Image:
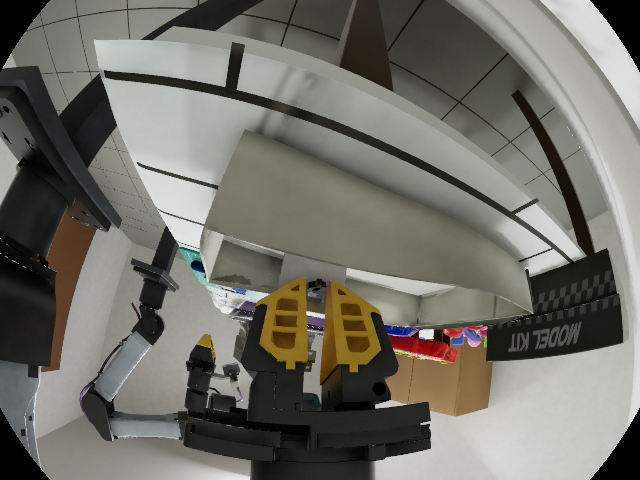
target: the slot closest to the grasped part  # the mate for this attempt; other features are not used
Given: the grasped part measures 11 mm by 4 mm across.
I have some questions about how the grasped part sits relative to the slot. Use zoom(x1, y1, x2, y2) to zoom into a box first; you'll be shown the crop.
zoom(260, 240, 360, 340)
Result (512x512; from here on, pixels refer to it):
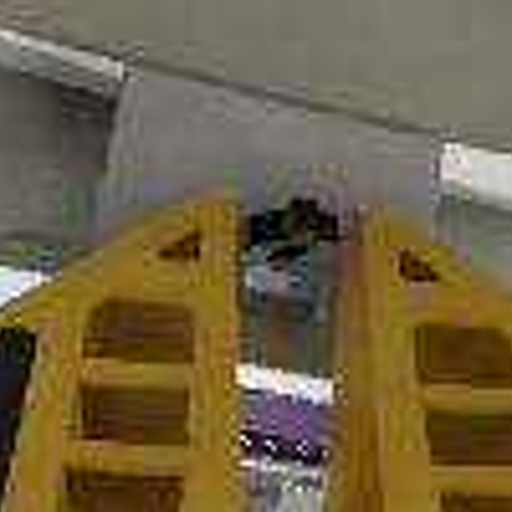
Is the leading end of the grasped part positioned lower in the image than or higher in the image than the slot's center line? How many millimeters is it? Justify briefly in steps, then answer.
Leading end at (273, 257), slot at (288, 294)
Gap along the axis ≈ 8.8 mm
Pushed straight in, it lands at (263, 270)
Its miss has a component of 22.7 px up in the image
Scale that way ≈ 7.17 px/mm
Offset = 22.7 / 7.17 = 3.2 mm
=> 3.2 mm higher
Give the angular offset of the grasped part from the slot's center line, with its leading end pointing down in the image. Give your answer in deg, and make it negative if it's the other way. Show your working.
Leading end at (273, 257)
20 mm back along its center line: (300, 221)
If it were straight, that would be at (299, 223)
The difference has a component of 1.7 px up in the image
At about 8.44 px/mm, that's 1.7 / 8.44 = 0.2 mm
Its rear end leans asin(0.2 / 20) = 1° that way, so its leading end points down in the image
=> 1
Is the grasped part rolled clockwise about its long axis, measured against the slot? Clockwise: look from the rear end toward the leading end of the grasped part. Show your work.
Across its leading end, its midline runs from (260, 258) to (285, 257)
Matched to the slot, that would run from (260, 255) to (285, 260)
So it's rolled about 13° counterclockwise
=> no
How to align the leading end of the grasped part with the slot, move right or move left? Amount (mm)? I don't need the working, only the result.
3.4 mm right
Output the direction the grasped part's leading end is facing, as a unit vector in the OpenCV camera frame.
[-0.18, 0.40, 0.90]
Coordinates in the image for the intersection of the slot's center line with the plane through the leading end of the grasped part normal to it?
(299, 282)
